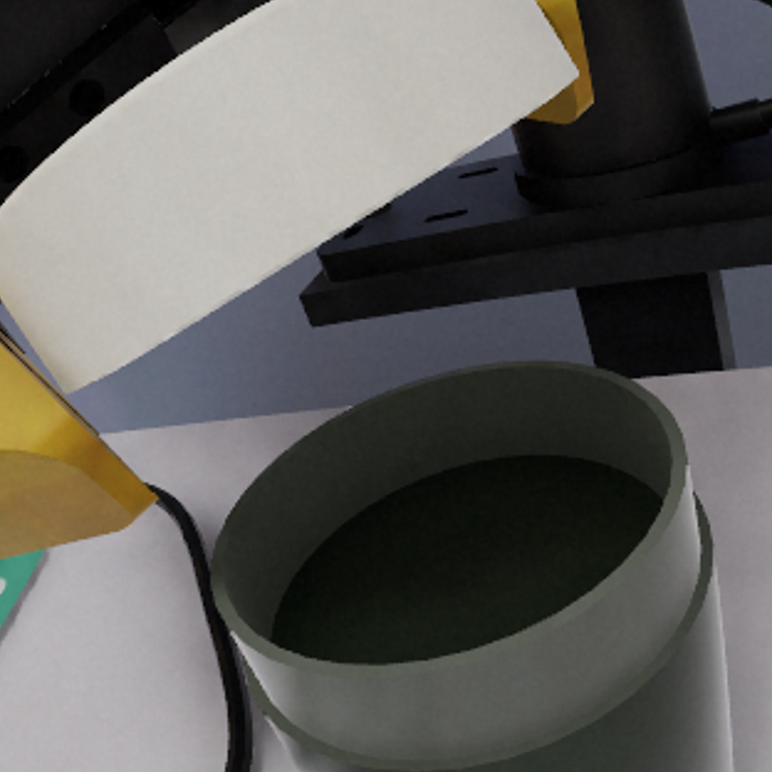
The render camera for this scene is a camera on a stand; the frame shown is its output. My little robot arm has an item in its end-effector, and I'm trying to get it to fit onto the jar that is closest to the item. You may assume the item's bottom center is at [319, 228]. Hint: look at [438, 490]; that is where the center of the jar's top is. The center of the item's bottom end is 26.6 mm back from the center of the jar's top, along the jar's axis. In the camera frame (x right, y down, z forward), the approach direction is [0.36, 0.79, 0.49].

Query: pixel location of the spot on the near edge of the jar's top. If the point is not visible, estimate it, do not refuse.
[500, 655]

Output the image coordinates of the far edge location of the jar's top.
[397, 386]

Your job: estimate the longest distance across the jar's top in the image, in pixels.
495 px

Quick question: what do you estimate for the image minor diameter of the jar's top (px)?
284 px

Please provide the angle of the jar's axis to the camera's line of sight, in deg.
57°

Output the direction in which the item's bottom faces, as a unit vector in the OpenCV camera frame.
[0.54, 0.81, 0.25]

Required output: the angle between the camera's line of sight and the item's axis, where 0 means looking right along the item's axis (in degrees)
88°

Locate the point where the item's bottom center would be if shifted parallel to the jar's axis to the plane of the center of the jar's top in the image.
[410, 463]

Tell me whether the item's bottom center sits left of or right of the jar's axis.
left

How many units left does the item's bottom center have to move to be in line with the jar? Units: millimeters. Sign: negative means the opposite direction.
-1.7

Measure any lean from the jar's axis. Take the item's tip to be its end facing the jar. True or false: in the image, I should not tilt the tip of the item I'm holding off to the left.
False

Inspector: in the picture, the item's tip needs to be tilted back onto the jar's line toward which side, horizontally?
Left

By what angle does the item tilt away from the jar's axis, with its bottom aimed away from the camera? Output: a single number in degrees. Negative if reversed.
-13

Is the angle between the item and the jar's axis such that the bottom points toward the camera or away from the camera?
toward

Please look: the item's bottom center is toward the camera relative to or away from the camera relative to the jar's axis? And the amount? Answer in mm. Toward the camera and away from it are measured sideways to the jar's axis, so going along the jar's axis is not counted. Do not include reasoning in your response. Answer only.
away, 6.6 mm

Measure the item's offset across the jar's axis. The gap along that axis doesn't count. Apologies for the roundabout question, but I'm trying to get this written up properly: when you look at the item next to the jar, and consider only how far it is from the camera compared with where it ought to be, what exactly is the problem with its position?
It's too far from the camera
